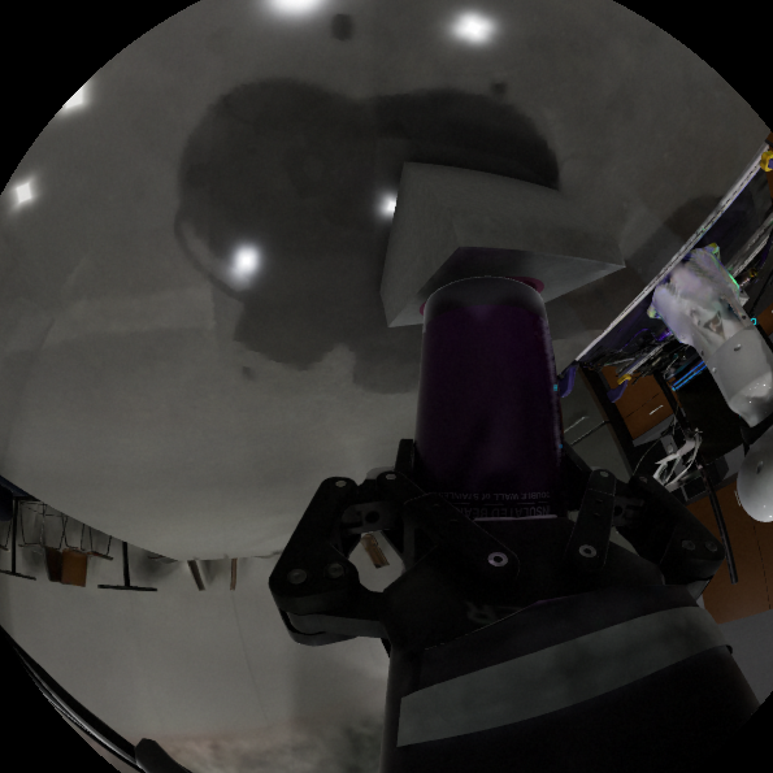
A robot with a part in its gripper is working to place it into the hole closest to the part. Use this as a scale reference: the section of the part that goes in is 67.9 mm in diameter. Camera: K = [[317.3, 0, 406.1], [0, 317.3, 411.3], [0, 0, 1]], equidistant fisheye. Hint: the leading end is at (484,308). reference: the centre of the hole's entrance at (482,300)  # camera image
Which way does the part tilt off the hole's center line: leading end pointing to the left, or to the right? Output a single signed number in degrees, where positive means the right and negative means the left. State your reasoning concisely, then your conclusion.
Leading end at (484,308)
50 mm back along its center line: (488,396)
If it were straight, that would be at (502,397)
The difference has a component of 13.4 px to the left
At about 1.88 px/mm, that's 13.4 / 1.88 = 7.1 mm
Its rear end leans asin(7.1 / 50) = 8° that way, so its leading end points to the right
=> 8
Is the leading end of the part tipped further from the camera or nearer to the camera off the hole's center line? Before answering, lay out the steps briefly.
If it were straight, the part would be seen about 77° from end-on
It's seen about 61° from end-on
Its rear end leans 77 - 61 = 16° nearer to the camera, so its leading end points further from the camera
=> further
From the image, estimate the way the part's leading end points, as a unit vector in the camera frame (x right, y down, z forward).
[0.04, -0.98, 0.19]
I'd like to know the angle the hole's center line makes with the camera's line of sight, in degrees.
75°
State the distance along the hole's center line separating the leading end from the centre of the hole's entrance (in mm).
10.5 mm
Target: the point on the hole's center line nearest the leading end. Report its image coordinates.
(486,316)
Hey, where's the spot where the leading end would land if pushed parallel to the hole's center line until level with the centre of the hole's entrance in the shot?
(480,291)
